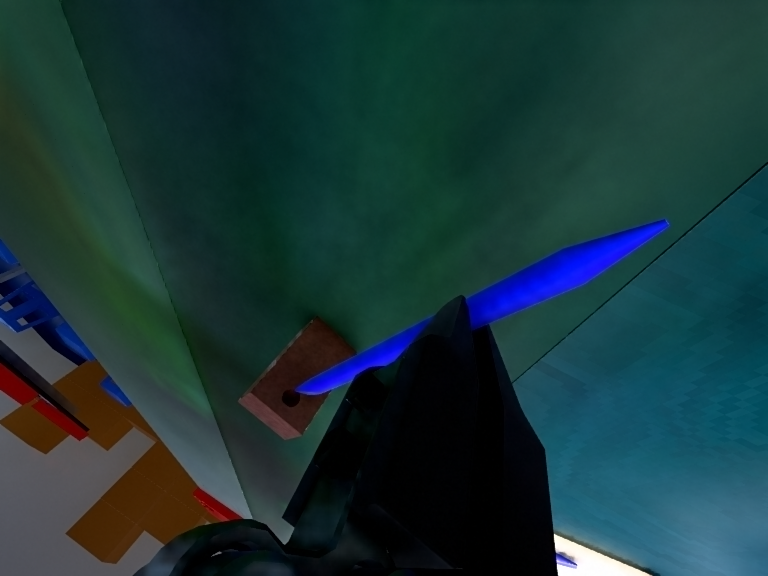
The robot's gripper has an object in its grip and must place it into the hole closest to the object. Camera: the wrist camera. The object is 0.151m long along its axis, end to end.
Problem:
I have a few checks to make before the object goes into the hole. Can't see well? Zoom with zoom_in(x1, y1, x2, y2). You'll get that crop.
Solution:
zoom_in(240, 340, 340, 440)
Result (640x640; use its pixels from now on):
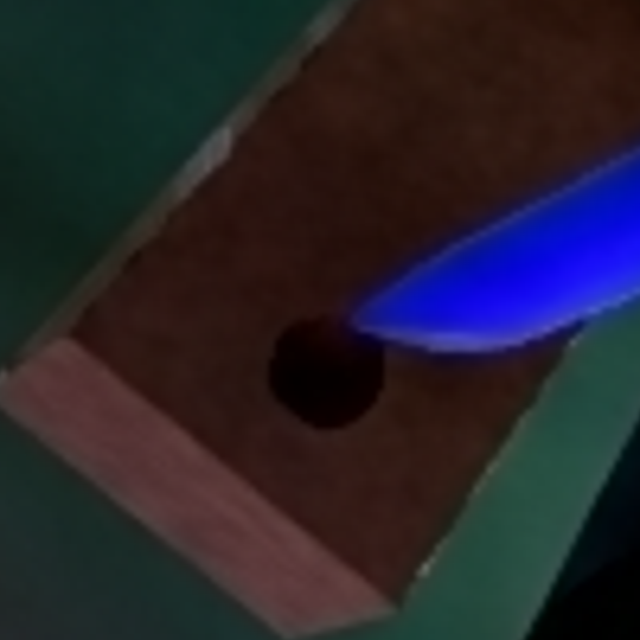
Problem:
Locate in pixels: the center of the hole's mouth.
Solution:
(328,368)
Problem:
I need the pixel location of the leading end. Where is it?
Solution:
(396,335)
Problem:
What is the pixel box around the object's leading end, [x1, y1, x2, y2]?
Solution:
[344, 314, 446, 356]
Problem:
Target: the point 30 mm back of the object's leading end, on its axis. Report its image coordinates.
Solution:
(575,251)
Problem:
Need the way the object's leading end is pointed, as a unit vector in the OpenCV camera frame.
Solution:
[-0.59, 0.42, 0.69]
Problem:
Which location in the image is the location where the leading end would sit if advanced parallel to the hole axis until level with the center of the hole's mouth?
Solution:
(354,356)
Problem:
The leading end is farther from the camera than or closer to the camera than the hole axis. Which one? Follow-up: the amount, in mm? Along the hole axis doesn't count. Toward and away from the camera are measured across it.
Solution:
Farther, 2.4 mm
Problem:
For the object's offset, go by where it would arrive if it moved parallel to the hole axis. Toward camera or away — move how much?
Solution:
2.4 mm toward the camera.
